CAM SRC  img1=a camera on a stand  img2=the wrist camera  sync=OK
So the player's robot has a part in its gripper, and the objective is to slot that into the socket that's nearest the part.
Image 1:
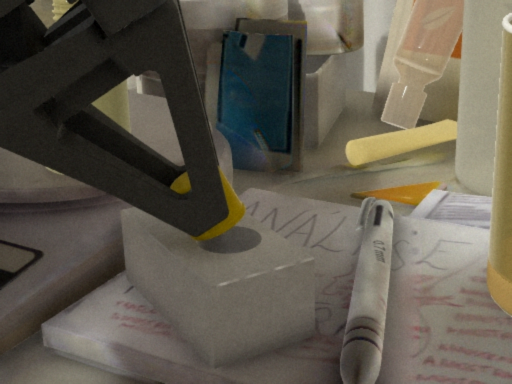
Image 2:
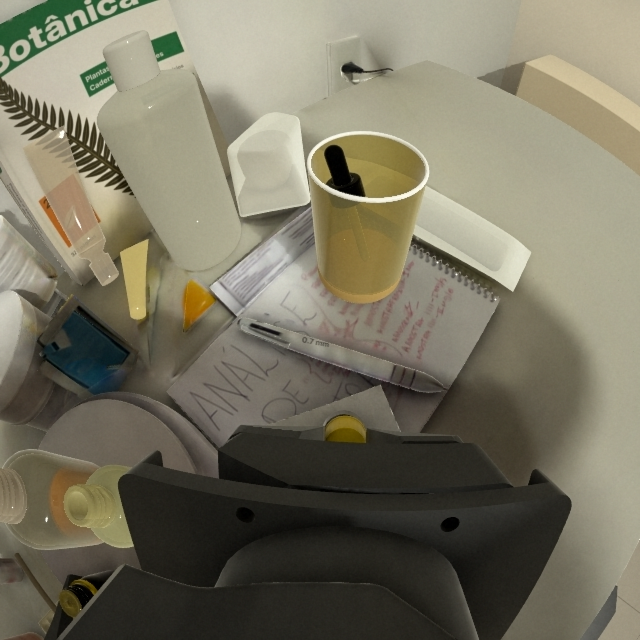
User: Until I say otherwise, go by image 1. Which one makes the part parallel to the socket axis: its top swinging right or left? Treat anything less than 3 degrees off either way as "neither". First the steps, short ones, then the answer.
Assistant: Lower end at (218, 222)
10 mm back along its center line: (205, 198)
If it were straight, that would be at (216, 195)
The difference has a component of 12.0 px left
At about 2.9 px/mm, that's 12.0 / 2.9 = 4.1 mm
Its top leans asin(4.1 / 10) = 24° that way, so its lower end points right
Final answer: right
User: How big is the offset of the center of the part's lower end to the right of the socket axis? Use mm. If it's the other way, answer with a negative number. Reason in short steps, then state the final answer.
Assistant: Lower end at (218, 222), socket at (229, 239)
Gap along the axis ≈ 7.2 mm
Pushed straight in, it lands at (219, 240)
Its miss has a component of 10.0 px left
Scale that way ≈ 2.84 px/mm
Offset = 10.0 / 2.84 = 3.5 mm
Final answer: -3.5
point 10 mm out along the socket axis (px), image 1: (227, 213)
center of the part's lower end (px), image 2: (344, 435)
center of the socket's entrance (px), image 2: (343, 431)
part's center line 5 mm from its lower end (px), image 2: (344, 438)
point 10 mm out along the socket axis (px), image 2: (344, 428)
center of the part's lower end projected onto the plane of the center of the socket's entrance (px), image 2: (344, 437)
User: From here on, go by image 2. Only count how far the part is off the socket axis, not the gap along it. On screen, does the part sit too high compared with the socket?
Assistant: No
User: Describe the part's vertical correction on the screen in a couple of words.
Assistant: Move it up
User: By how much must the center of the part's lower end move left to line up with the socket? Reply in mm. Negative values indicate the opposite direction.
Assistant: 0.4
